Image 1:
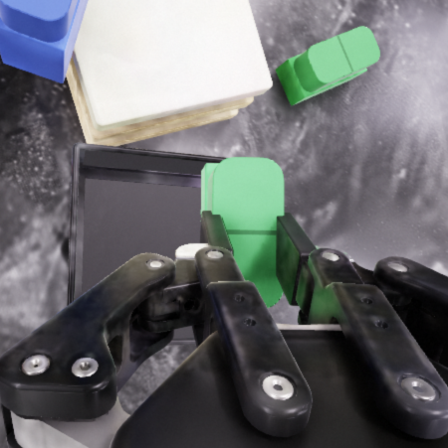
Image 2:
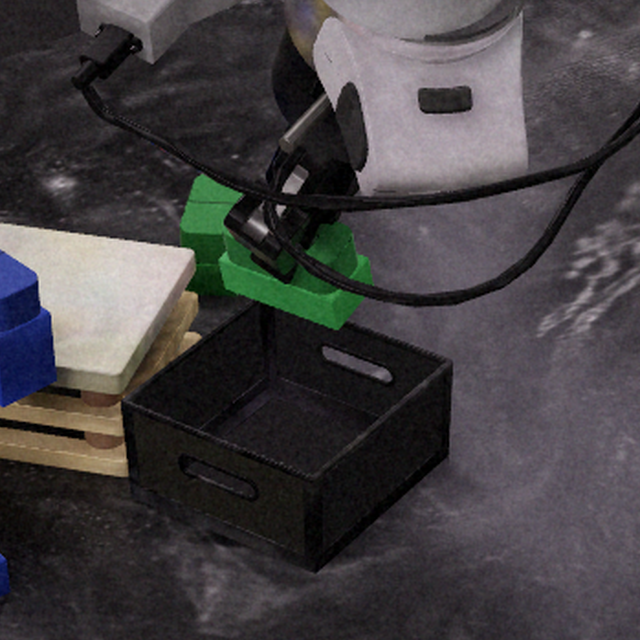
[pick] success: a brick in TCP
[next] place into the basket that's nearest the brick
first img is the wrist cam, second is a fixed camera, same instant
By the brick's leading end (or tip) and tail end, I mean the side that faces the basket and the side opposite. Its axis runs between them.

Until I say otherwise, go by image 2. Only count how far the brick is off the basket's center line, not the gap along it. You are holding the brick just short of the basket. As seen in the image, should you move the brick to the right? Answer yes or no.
No

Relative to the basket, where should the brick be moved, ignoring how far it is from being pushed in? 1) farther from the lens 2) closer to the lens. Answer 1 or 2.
2

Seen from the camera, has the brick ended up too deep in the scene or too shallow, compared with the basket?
Too deep

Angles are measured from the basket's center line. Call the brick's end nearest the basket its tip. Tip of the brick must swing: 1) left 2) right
1

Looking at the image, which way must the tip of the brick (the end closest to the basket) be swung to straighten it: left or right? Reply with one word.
left

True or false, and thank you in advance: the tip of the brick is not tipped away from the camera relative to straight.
False

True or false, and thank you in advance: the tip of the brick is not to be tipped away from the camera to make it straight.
True
